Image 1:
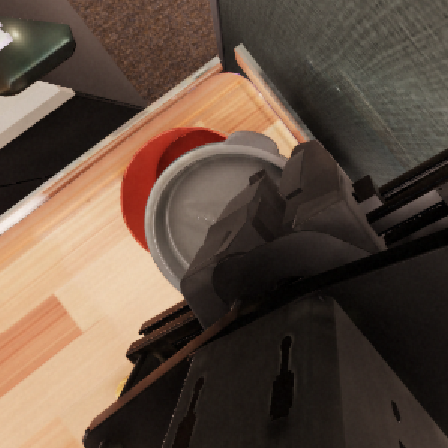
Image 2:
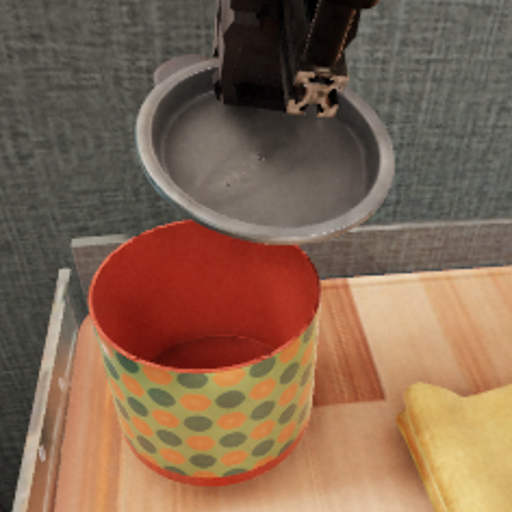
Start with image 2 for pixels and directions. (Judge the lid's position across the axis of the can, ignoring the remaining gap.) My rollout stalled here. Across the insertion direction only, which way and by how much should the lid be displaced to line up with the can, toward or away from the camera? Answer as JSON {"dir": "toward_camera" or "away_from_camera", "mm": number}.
{"dir": "toward_camera", "mm": 16}
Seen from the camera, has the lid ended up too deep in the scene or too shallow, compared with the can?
Too deep
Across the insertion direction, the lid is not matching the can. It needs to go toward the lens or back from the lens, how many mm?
Toward the lens, 16 mm.
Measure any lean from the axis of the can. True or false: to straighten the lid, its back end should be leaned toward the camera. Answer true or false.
false
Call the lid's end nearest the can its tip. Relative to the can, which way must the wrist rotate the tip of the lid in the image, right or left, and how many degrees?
Right, 7 degrees
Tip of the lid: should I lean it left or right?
Right.
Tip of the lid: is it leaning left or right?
Left.
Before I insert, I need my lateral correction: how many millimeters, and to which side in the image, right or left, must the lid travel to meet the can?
17 mm, left
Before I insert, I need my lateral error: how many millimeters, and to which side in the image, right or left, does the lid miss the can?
17 mm, right
